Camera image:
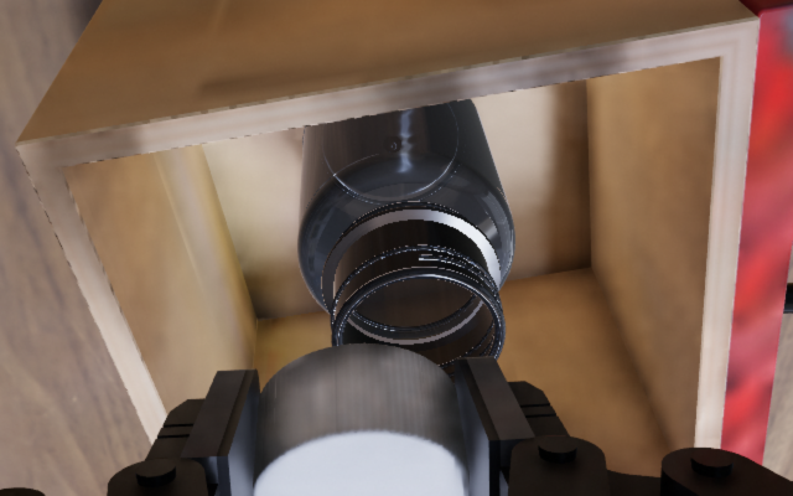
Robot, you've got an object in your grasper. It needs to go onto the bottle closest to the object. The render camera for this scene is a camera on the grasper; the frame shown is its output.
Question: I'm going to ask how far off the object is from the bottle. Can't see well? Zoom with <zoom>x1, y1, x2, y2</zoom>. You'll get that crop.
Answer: <zoom>80, 26, 550, 496</zoom>
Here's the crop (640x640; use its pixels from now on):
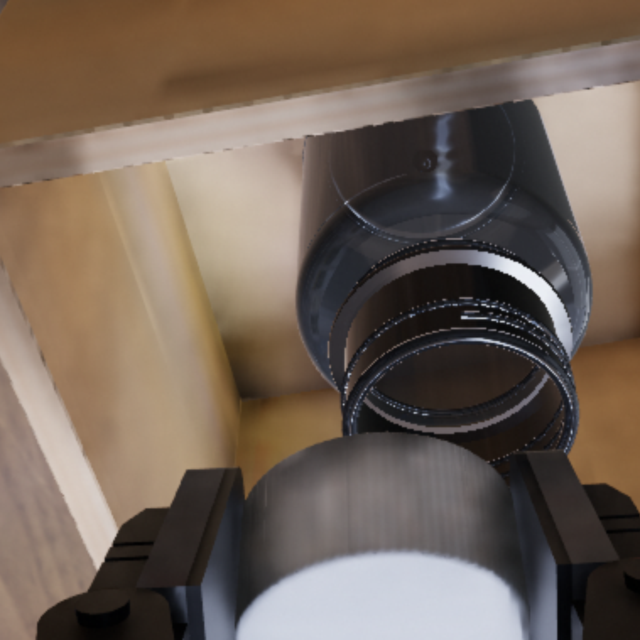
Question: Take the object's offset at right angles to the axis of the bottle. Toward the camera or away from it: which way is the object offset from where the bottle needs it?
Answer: Away
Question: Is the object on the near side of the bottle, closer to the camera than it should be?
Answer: No
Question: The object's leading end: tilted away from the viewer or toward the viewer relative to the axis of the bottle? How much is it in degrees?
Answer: toward, 6 degrees
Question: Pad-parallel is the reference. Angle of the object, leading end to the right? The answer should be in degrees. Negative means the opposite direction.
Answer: 0
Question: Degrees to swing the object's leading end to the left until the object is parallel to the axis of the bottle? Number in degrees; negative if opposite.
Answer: 0
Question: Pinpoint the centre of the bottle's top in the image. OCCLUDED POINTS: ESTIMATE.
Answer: (461, 430)
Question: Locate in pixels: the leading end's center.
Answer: (379, 524)
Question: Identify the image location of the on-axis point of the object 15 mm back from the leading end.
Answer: (383, 621)
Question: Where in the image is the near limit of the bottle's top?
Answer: (456, 333)
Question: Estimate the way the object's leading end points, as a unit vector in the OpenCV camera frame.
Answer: [-0.07, -0.66, 0.75]
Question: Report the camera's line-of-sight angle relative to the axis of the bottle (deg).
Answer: 41 degrees
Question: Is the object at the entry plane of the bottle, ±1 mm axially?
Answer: no
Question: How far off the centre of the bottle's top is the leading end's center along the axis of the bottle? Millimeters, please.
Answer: 9 mm
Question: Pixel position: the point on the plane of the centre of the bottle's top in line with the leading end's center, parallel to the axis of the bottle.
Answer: (376, 479)
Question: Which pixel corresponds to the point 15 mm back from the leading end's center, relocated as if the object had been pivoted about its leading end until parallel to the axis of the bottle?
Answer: (382, 612)
